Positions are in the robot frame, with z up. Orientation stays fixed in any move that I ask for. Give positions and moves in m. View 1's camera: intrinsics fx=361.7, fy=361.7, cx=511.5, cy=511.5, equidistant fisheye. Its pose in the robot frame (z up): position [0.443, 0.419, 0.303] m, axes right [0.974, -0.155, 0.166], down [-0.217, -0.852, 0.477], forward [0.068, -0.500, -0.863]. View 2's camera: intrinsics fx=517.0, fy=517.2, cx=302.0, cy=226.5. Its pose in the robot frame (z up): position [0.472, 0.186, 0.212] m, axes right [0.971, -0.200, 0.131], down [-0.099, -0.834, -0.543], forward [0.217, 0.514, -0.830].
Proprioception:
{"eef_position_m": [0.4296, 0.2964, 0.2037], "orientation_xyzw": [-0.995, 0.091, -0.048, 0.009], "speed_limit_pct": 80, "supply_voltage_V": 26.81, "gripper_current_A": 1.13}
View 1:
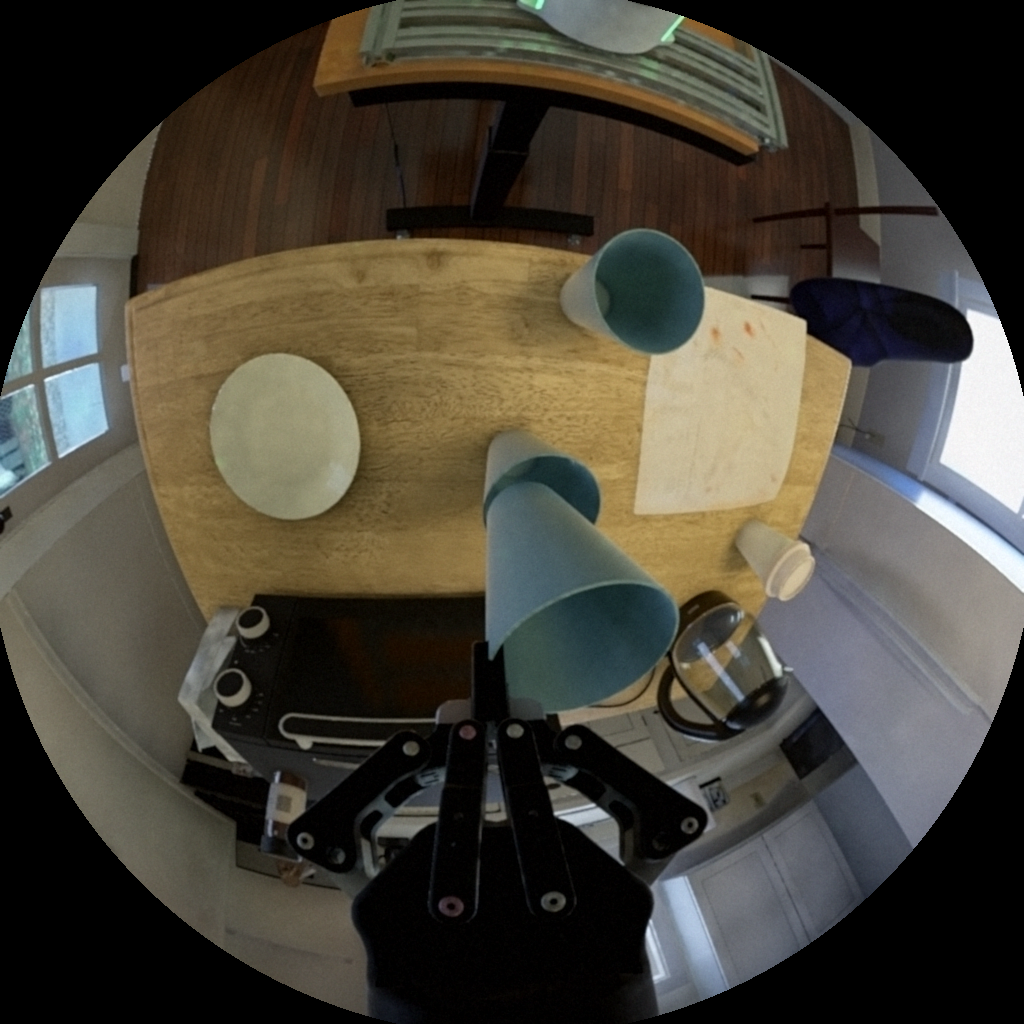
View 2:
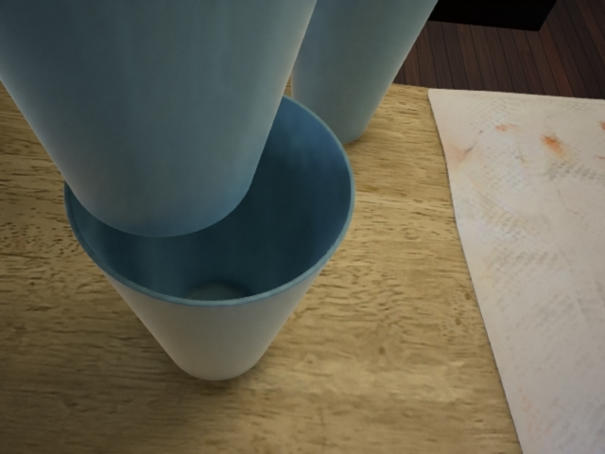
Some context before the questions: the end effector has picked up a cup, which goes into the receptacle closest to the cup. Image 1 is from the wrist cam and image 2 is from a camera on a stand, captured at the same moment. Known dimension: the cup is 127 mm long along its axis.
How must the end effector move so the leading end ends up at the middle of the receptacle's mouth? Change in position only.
[0.0149, -0.0025, -0.0031]
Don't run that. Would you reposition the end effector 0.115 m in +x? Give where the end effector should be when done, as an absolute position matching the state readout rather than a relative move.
[0.5446, 0.2964, 0.2037]
